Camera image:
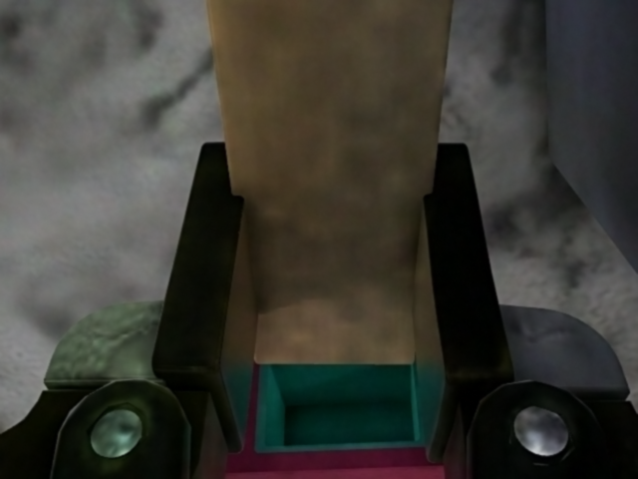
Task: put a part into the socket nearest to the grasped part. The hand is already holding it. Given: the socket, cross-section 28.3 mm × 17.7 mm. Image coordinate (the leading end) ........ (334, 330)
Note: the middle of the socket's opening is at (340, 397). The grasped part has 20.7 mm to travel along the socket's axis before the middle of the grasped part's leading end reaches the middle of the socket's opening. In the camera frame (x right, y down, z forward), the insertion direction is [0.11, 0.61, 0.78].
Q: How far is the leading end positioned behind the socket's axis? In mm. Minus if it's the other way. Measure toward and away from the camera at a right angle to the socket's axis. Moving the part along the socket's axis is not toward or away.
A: 2.4
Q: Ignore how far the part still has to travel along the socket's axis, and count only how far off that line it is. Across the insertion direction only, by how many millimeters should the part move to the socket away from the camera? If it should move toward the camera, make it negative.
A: -2.4 mm
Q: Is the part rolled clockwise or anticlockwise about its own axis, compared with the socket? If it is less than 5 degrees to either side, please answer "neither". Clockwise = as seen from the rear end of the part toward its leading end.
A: neither
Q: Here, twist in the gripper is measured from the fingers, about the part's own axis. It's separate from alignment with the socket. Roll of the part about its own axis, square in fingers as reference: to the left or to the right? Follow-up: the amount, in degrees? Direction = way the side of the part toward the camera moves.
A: 0 degrees
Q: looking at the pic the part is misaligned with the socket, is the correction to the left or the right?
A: to the left
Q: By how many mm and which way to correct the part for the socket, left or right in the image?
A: 1.0 mm left
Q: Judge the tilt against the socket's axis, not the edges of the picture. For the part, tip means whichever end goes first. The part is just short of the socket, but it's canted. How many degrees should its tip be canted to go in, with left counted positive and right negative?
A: -6°
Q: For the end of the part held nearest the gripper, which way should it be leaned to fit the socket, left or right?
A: left
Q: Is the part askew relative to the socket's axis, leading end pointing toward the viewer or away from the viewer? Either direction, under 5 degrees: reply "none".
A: Toward
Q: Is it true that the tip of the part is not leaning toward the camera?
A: No
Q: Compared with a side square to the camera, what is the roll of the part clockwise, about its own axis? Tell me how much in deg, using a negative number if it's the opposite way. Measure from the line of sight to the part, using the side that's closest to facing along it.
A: 1
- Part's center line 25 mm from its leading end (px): (332, 212)
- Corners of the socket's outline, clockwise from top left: (268, 359), (411, 352), (420, 440), (264, 446)
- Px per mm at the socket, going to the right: 5.3
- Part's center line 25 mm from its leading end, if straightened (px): (318, 238)
